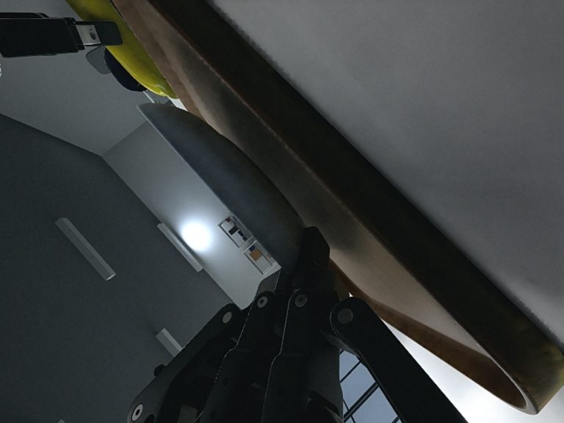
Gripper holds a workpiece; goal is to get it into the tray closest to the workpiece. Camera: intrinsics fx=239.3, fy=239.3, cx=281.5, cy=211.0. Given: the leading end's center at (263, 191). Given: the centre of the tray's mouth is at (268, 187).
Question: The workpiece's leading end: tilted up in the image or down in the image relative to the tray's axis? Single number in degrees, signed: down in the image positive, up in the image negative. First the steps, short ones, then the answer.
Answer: Leading end at (263, 191)
20 mm back along its center line: (245, 207)
If it were straight, that would be at (245, 207)
The difference has a component of 0.2 px down in the image
At about 1.22 px/mm, that's 0.2 / 1.22 = 0.2 mm
Its tail end leans asin(0.2 / 20) = 1° that way, so its leading end points up in the image
Answer: -1

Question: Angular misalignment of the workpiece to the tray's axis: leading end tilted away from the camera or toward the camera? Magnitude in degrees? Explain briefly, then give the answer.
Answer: If it were straight, the workpiece would be seen about 84° from end-on
It's seen about 82° from end-on
Its tail end leans 84 - 82 = 2° toward the camera, so its leading end points away from the camera
Answer: 2 degrees away
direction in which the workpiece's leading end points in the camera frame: [0.73, -0.67, 0.14]
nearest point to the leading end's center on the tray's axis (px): (264, 191)
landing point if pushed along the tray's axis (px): (268, 188)
